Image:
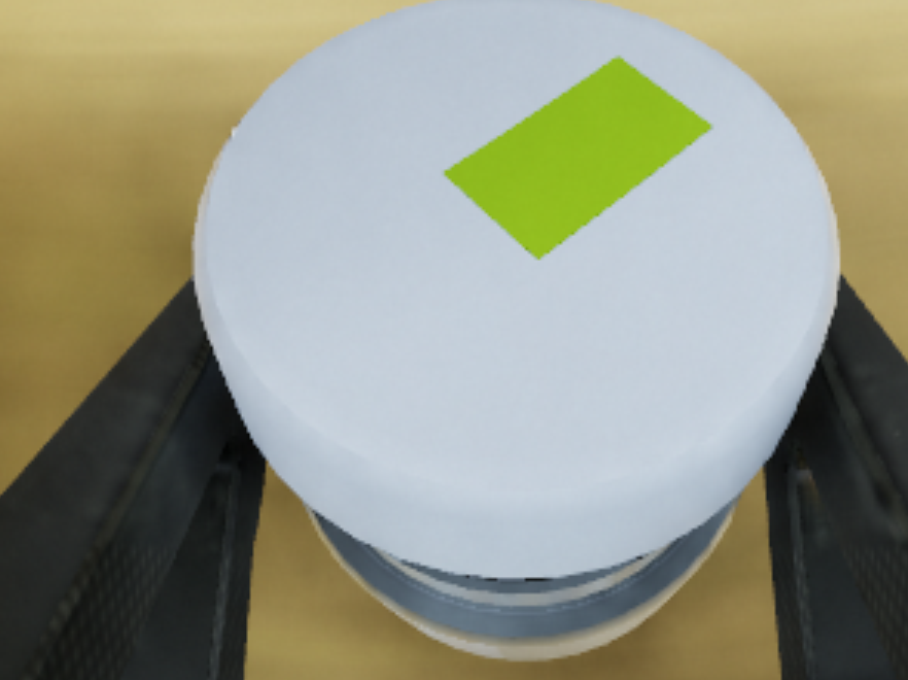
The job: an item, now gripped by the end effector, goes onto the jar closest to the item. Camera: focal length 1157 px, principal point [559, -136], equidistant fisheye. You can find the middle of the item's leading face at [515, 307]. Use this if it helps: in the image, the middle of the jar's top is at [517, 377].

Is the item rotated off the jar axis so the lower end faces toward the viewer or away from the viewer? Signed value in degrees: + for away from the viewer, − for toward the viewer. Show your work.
If it were straight, the item would be seen about 21° from end-on
It's seen about 32° from end-on
Its back end leans 32 - 21 = 11° away from the viewer, so its lower end points toward the viewer
Answer: -11

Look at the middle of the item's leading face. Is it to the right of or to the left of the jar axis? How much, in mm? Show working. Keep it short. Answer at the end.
Lower end at [515, 307], jar at [517, 377]
Gap along the axis ≈ 17.0 mm
Pushed straight on, it lands at [519, 370]
Its miss has a component of 2.9 px to the right
Scale that way ≈ 10.89 px/mm
Offset = 2.9 / 10.89 = 0.3 mm
Answer: right, 0.3 mm
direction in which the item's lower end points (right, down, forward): [-0.03, 0.81, 0.59]
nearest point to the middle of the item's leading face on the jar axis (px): [513, 315]
